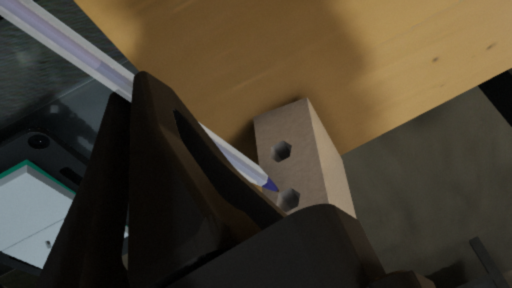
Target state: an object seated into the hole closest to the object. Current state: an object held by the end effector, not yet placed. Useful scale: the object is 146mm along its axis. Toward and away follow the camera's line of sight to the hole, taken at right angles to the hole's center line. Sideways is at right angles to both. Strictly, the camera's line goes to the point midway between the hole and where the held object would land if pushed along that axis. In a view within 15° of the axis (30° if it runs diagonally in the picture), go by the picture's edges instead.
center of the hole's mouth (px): (288,199)
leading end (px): (278,191)
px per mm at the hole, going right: 2.4
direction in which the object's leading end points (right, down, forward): [0.53, 0.41, 0.74]
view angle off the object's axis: 37 degrees
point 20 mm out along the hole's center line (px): (269,177)
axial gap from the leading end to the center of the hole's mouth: 4.3 mm
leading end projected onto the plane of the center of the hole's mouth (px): (282,195)
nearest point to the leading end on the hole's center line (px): (284,195)
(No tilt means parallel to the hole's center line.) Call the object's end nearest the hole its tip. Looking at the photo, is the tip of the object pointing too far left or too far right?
It's pointing too far right.
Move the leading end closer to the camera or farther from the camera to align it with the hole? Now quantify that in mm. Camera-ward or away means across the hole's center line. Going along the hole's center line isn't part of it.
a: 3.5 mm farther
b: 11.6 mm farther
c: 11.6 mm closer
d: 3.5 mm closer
d
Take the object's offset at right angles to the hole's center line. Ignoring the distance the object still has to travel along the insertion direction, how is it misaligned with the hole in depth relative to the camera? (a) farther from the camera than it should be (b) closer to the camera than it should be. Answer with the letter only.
a
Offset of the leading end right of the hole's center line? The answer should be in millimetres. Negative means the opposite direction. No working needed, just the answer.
-0.9
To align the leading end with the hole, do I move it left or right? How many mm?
right, 0.9 mm
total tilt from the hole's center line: 10 degrees
